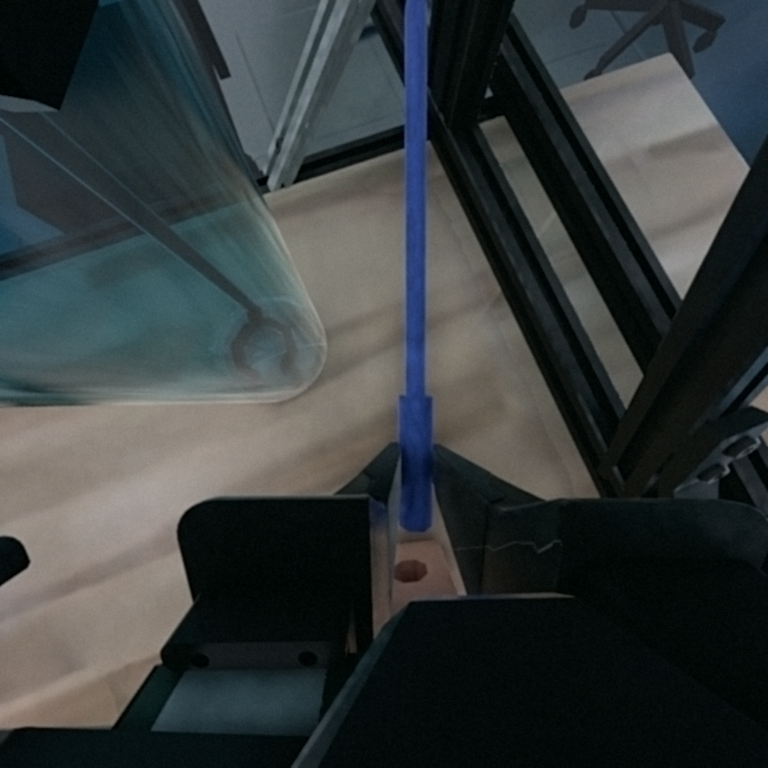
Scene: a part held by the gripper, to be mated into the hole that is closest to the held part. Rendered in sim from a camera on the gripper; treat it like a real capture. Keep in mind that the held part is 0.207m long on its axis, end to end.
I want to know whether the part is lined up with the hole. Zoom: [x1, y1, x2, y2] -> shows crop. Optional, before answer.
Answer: [330, 410, 560, 640]
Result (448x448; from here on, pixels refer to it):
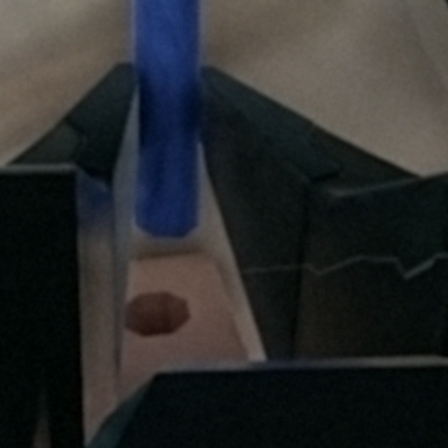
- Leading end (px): (165, 218)
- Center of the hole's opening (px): (154, 312)
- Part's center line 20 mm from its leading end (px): (165, 130)
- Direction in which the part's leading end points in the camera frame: [0.01, 1.00, 0.06]
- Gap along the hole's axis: 21.2 mm
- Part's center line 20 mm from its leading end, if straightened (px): (154, 125)
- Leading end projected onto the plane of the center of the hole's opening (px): (178, 322)
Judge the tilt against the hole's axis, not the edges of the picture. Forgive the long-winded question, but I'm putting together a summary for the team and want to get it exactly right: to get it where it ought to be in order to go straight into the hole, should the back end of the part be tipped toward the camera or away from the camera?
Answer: Away
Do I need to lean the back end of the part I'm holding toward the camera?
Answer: No.
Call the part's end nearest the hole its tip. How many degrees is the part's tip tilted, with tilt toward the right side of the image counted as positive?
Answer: -7°
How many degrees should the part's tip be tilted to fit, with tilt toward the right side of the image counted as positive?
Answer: 7°
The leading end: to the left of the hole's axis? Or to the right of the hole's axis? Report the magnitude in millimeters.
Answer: Right, 4.9 mm
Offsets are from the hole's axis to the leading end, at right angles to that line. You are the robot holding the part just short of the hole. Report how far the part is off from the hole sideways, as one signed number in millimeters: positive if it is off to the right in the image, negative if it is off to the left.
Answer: +4.9 mm
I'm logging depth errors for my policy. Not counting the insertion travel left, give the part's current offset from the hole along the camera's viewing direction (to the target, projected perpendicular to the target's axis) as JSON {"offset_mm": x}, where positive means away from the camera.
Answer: {"offset_mm": -4.0}
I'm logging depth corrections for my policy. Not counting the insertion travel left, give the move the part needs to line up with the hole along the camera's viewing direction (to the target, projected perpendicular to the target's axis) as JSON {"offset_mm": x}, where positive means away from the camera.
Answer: {"offset_mm": 4.0}
